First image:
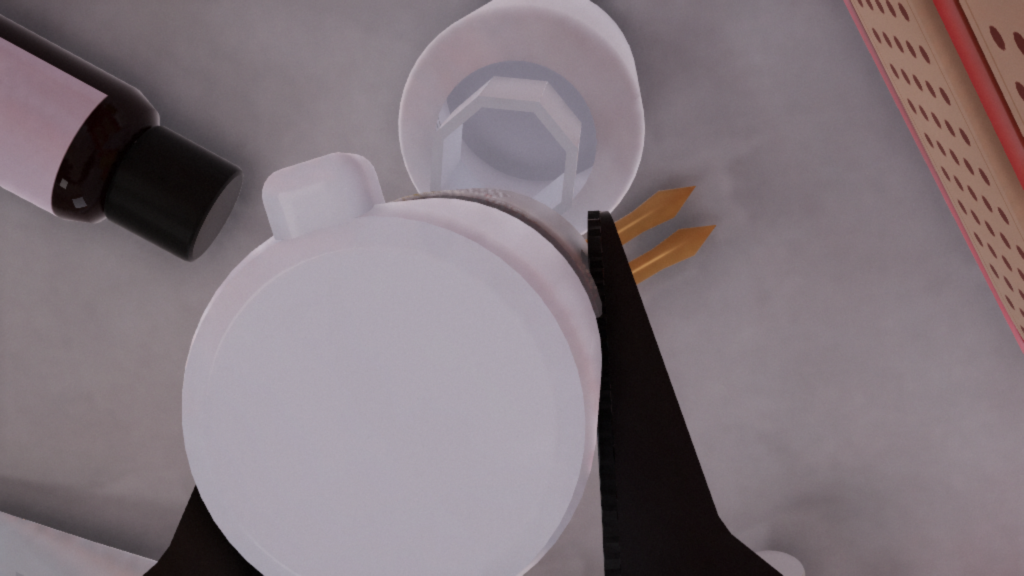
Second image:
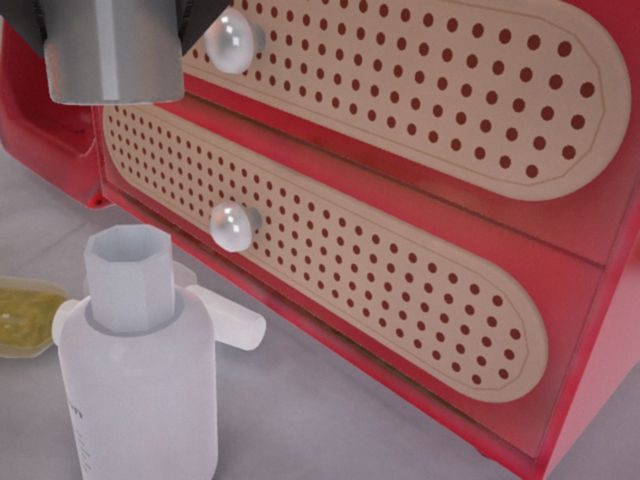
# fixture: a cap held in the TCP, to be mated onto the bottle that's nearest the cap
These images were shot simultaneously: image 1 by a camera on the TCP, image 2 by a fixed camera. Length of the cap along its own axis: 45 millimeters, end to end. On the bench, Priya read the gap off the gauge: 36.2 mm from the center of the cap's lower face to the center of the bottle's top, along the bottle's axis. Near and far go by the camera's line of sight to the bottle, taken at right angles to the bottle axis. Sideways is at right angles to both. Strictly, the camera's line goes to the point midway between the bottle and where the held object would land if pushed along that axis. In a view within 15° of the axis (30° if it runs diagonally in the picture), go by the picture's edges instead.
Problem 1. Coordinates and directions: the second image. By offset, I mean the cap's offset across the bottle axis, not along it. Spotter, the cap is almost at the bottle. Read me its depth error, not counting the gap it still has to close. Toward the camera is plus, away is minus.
+6 mm
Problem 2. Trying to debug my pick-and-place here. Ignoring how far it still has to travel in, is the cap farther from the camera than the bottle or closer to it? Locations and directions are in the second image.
Closer
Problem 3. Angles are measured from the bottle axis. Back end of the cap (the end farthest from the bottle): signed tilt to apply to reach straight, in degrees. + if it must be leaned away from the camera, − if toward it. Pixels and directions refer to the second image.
-13.2°
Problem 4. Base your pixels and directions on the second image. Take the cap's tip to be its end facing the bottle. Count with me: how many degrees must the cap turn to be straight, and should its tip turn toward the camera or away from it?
13.2 degrees, away from the camera.
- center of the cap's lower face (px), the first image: (484, 314)
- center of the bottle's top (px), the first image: (502, 171)
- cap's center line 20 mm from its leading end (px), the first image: (451, 348)
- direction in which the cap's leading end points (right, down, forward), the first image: [0.10, -0.11, 0.99]
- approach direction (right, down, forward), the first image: [0.09, -0.33, 0.94]
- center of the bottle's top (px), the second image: (128, 243)
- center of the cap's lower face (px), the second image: (120, 100)
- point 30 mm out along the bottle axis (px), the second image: (115, 120)
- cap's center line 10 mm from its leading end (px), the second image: (114, 47)
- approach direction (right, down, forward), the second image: [-0.07, 0.86, 0.50]
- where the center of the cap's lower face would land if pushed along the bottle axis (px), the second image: (136, 257)
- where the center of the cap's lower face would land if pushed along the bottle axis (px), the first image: (516, 217)
